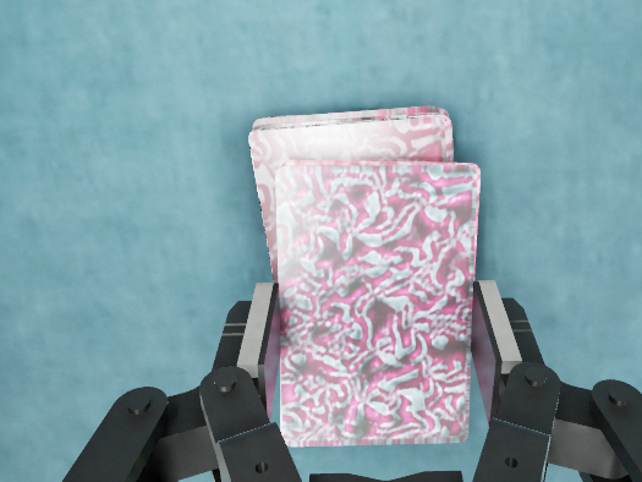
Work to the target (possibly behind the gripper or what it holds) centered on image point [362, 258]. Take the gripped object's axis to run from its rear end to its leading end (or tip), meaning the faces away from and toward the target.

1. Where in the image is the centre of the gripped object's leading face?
(377, 305)

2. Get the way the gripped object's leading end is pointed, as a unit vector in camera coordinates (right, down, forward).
[-0.04, -0.19, 0.98]

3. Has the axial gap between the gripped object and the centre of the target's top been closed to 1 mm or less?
no

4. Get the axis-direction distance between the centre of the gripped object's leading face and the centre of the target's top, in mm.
12 mm

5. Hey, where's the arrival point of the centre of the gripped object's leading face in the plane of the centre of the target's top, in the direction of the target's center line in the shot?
(378, 283)

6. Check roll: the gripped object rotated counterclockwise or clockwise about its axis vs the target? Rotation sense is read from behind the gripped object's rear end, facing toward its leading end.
clockwise

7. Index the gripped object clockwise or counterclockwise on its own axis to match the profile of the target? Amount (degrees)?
counterclockwise, 7°

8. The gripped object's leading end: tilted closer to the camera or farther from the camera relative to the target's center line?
farther

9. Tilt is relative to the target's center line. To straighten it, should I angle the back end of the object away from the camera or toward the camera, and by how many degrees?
Away from the camera, 9 degrees

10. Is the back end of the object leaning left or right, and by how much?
Right, 3°

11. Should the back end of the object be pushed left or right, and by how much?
Left, 3°

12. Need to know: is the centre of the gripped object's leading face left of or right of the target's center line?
right

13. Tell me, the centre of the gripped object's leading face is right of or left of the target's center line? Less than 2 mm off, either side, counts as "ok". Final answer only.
right

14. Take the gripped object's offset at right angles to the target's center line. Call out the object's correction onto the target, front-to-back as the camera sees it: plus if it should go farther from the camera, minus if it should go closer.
-9 mm

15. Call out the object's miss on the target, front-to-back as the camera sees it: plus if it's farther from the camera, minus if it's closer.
+9 mm

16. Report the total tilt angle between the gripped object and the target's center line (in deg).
10°
